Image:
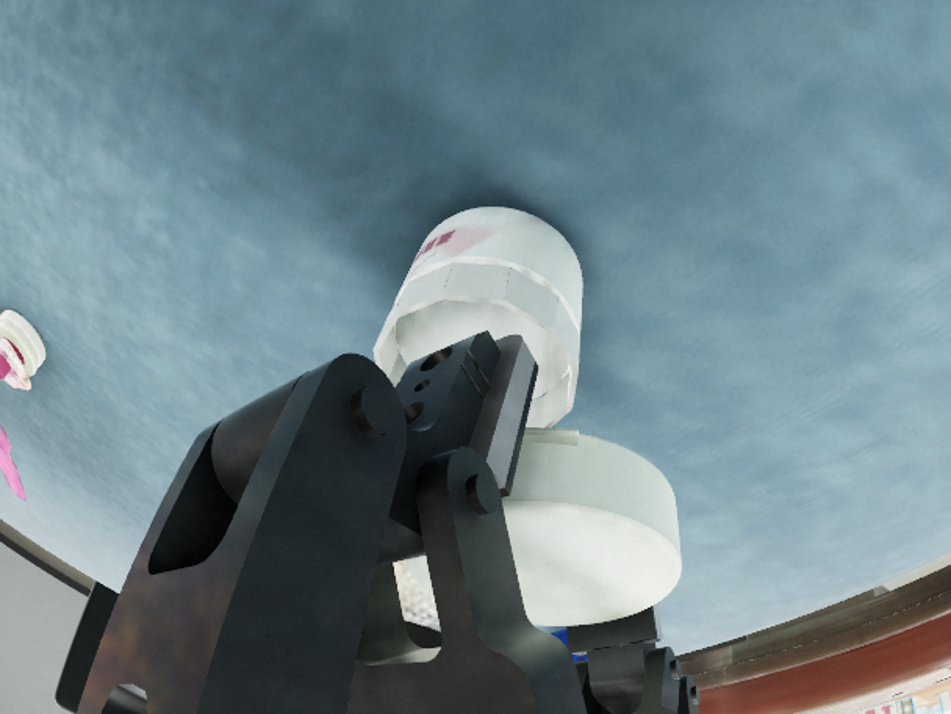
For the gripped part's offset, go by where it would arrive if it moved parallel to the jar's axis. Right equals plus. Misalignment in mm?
21 mm
